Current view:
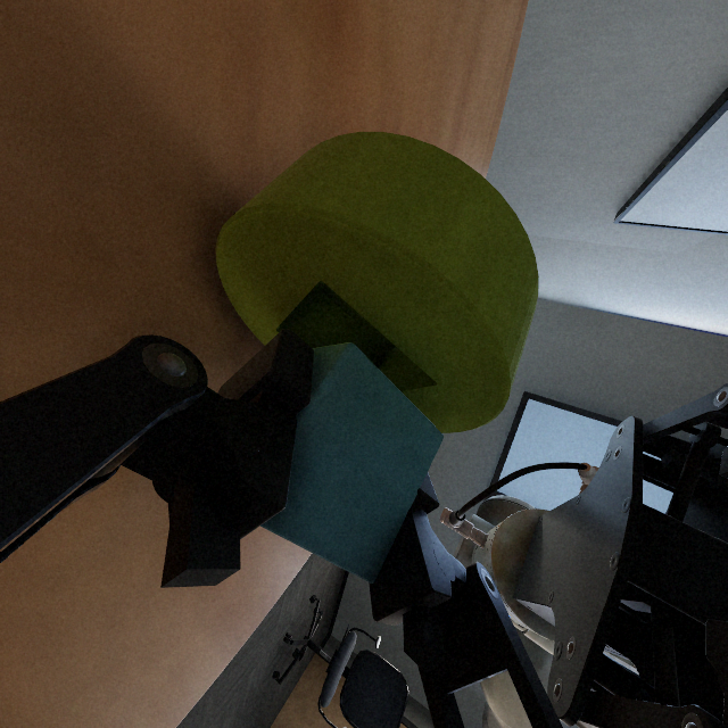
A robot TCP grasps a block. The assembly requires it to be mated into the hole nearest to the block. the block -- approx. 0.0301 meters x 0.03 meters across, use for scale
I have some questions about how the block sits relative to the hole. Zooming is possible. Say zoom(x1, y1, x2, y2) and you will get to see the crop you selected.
zoom(180, 220, 560, 600)
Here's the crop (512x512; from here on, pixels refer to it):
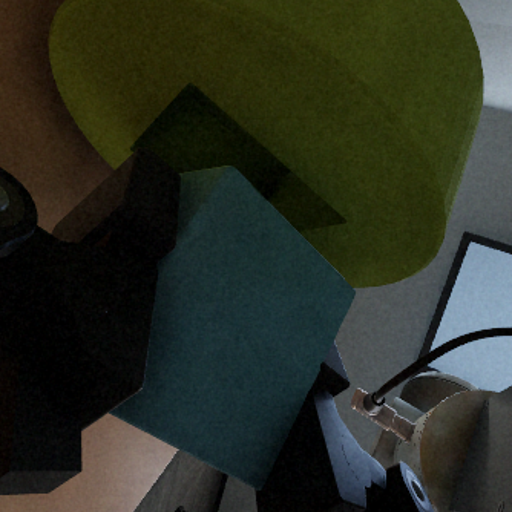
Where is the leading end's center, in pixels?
(242, 229)
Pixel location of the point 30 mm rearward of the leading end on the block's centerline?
(134, 398)
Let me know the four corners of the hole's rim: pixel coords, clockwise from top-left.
(190, 81), (349, 222), (246, 240), (128, 148)
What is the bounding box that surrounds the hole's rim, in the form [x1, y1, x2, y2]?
[128, 81, 349, 240]
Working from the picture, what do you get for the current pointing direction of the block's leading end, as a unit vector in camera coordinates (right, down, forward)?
[0.51, -0.77, 0.38]
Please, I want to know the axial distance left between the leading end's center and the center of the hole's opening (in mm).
5 mm
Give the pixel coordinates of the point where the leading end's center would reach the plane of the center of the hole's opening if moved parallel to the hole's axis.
(256, 205)
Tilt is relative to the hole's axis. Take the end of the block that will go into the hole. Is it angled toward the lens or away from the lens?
Toward the lens
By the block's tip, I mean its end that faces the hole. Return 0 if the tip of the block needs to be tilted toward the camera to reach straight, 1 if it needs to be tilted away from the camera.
1
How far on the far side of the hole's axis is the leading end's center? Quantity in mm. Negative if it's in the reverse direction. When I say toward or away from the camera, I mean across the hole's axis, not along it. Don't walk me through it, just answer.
2
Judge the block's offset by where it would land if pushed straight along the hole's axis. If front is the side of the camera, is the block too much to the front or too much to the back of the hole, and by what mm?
Too much to the back, 2 mm.
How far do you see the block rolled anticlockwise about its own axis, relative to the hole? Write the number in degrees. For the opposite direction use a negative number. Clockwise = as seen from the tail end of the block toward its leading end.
-9
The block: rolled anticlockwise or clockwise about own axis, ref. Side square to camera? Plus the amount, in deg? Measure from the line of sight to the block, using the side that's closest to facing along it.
clockwise, 30°
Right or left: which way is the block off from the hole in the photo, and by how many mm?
Right, 7 mm
